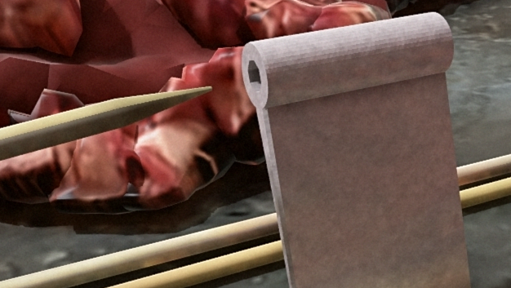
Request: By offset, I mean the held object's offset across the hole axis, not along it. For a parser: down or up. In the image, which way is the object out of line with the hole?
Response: down
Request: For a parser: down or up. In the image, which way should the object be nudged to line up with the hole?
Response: up
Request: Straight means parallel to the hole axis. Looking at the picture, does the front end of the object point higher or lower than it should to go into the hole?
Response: higher
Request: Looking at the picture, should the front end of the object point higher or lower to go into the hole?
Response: lower
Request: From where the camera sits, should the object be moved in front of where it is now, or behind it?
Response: in front
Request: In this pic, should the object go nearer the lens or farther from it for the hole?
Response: Nearer
